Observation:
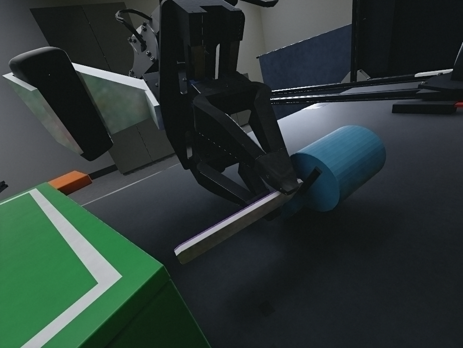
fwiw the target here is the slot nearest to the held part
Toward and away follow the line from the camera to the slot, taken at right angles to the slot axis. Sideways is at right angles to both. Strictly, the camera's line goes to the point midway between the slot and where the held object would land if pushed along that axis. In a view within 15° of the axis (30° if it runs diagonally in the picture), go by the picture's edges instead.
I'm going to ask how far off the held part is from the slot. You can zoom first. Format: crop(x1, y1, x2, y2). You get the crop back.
crop(140, 100, 370, 330)
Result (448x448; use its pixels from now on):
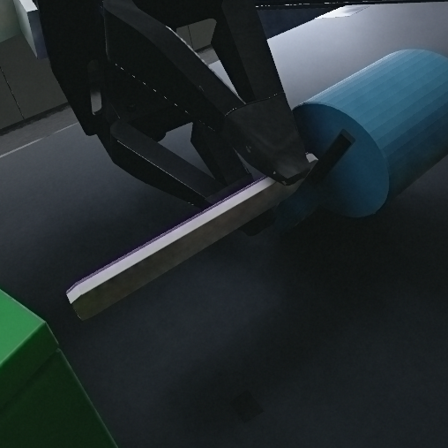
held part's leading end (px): (303, 172)
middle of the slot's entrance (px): (327, 161)
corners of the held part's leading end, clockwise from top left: (312, 150), (320, 158), (294, 192), (288, 185)
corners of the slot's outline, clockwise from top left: (340, 133), (351, 143), (316, 186), (307, 176)
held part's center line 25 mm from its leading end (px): (247, 205)
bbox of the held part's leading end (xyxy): [288, 150, 320, 192]
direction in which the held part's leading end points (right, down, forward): [0.84, -0.39, 0.37]
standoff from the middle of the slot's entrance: 7.0 mm
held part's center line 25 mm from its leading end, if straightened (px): (249, 208)
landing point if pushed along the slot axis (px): (316, 163)

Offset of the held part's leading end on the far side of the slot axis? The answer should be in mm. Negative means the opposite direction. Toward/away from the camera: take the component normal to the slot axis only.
5.3

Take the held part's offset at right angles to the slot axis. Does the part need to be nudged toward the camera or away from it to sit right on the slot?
Toward it

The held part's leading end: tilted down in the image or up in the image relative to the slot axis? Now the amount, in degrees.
3° down

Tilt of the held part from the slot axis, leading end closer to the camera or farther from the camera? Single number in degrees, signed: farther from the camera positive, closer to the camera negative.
-1

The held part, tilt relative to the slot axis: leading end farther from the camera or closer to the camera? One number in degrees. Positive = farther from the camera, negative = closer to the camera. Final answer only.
-1
